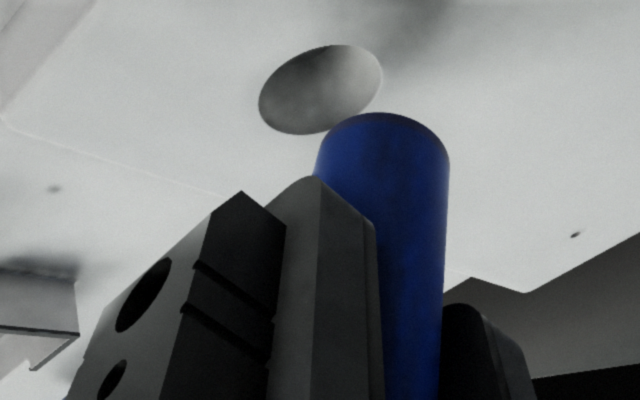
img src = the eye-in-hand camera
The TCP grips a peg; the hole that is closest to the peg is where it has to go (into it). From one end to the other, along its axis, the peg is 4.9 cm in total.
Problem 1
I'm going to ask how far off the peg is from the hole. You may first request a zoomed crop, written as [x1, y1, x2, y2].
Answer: [200, 0, 520, 320]
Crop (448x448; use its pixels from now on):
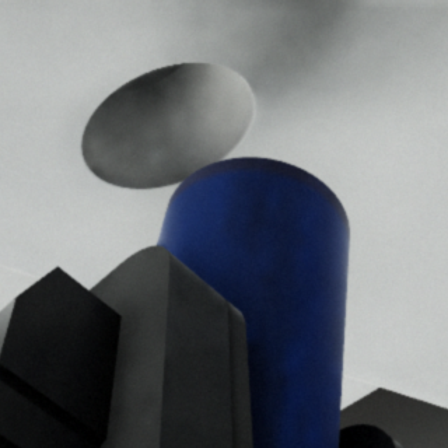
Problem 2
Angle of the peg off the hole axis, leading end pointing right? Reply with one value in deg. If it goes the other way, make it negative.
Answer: 21
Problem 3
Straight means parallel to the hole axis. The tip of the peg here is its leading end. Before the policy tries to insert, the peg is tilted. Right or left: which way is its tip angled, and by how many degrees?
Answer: Right, 21 degrees
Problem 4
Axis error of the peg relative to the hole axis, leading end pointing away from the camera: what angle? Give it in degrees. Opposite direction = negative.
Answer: 22
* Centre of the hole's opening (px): (169, 131)
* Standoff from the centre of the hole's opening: 13 mm
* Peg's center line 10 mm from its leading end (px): (243, 309)
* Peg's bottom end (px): (256, 228)
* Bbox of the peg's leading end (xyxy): [166, 153, 350, 294]
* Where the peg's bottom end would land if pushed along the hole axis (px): (210, 120)
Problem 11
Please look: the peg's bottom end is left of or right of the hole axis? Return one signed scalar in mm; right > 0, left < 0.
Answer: 4
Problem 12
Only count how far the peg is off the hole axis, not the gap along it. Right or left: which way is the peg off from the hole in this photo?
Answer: It's off to the right.
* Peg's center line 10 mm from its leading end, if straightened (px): (297, 323)
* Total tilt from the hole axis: 30°
